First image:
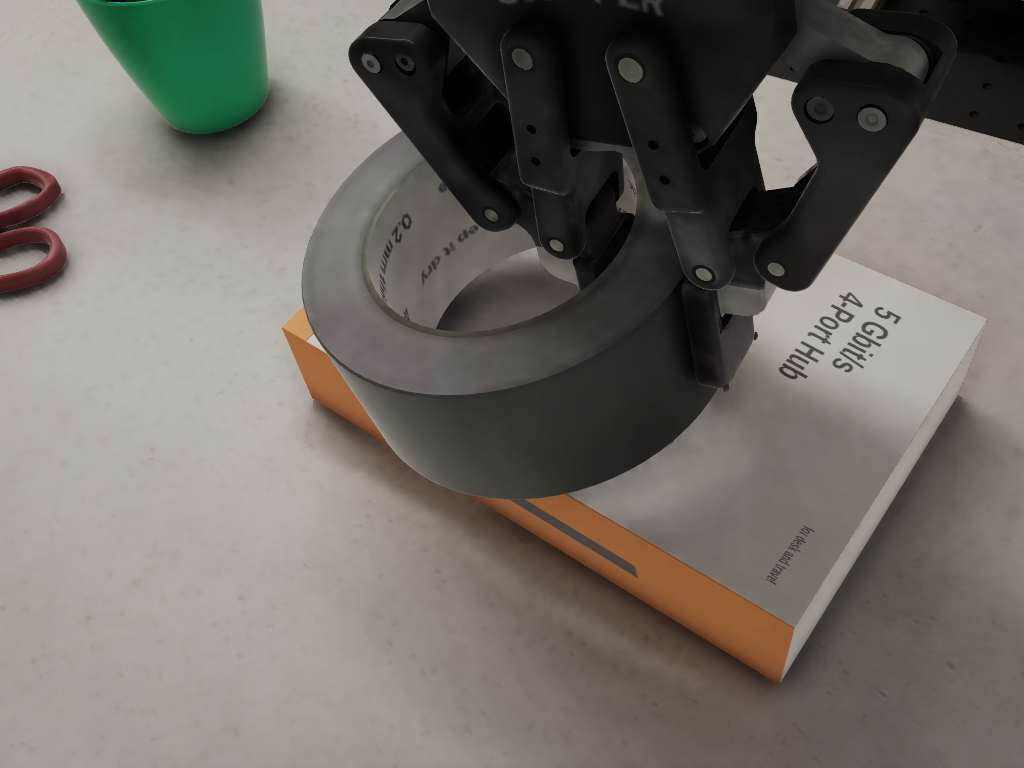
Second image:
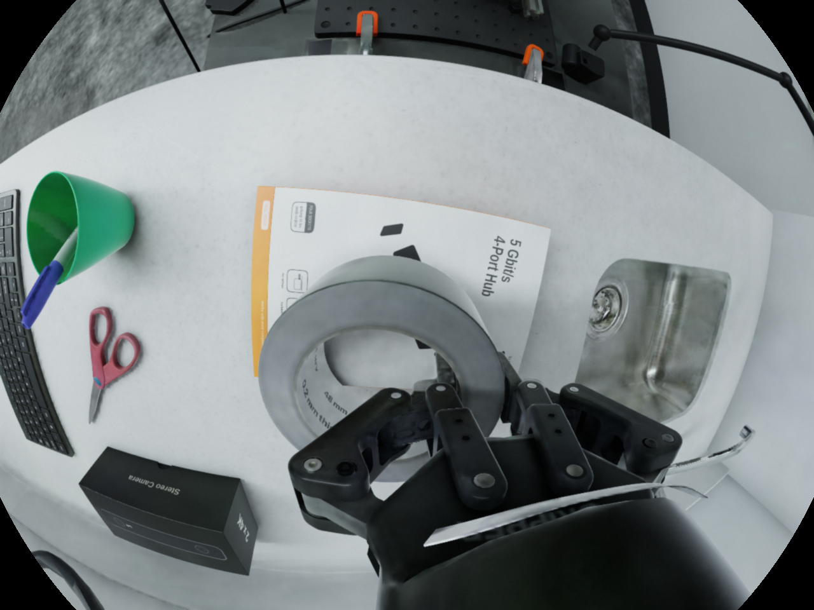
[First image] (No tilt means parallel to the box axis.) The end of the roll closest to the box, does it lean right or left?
It leans right.
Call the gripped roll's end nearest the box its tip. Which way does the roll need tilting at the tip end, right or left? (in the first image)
Left
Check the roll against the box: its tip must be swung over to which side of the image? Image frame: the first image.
Left
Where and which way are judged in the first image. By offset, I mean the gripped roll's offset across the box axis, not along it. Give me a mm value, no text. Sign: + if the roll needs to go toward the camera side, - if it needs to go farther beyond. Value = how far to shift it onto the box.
-16
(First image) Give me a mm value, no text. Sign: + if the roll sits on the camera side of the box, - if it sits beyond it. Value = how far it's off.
16
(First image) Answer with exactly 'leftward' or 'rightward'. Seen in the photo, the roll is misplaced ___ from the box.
leftward
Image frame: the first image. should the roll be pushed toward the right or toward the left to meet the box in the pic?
toward the right
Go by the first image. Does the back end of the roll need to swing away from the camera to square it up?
No
